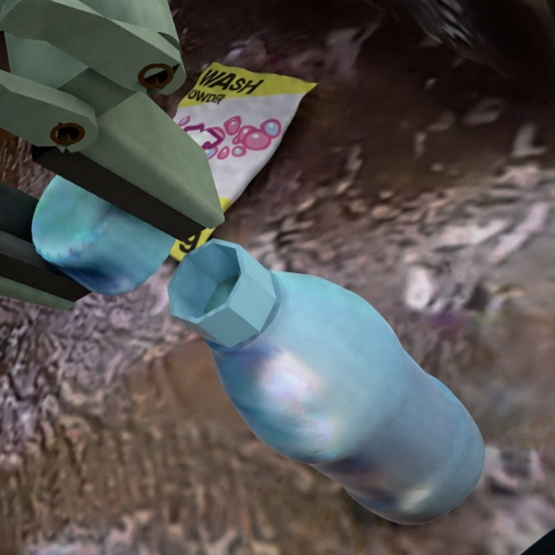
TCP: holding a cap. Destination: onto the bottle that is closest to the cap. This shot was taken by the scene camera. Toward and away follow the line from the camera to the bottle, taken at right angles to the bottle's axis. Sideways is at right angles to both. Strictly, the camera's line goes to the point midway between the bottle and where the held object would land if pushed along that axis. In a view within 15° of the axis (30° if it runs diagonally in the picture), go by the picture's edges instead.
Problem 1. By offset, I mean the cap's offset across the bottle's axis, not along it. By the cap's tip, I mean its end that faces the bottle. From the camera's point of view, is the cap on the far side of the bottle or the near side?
The far side

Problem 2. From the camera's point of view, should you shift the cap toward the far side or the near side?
The near side
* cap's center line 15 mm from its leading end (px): (89, 209)
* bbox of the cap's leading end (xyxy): [83, 187, 181, 297]

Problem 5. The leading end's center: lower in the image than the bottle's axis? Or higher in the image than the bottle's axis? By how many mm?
lower, 4.2 mm
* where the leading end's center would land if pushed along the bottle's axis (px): (189, 287)
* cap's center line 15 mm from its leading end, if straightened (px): (91, 209)
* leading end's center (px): (131, 241)
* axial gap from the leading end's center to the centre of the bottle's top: 25.3 mm
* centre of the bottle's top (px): (205, 279)
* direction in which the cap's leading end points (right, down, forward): [0.52, 0.46, 0.72]
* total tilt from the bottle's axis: 1 deg
